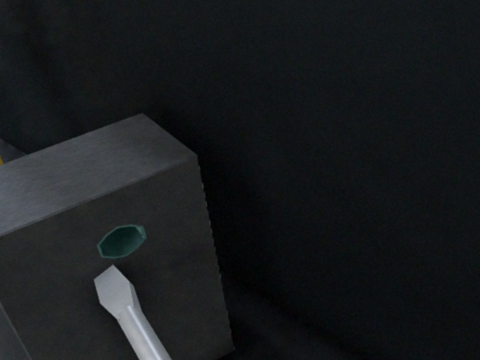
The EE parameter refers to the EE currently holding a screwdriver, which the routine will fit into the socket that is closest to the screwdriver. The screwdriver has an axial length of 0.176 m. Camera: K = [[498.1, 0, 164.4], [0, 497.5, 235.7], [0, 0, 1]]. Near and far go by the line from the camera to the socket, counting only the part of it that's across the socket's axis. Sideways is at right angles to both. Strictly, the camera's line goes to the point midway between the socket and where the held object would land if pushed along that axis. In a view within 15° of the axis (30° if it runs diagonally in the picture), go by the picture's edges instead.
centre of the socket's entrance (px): (122, 241)

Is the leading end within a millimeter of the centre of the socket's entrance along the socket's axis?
yes
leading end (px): (104, 273)

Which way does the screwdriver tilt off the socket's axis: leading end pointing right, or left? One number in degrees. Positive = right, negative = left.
-1

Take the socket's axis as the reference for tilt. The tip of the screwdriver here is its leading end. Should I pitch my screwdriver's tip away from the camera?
Yes.

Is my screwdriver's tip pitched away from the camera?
No.
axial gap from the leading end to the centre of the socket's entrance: 0.6 mm
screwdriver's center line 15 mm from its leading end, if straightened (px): (127, 314)
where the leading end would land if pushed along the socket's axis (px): (103, 271)
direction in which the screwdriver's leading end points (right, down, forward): [-0.45, -0.58, 0.68]

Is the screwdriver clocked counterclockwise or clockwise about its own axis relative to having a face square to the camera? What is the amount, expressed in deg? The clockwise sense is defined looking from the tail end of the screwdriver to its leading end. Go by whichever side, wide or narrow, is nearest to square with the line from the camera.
11 deg counterclockwise

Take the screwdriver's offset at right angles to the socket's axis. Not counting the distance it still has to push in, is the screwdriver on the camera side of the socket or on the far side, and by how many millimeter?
On the far side, 4.2 mm.

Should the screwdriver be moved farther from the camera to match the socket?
No
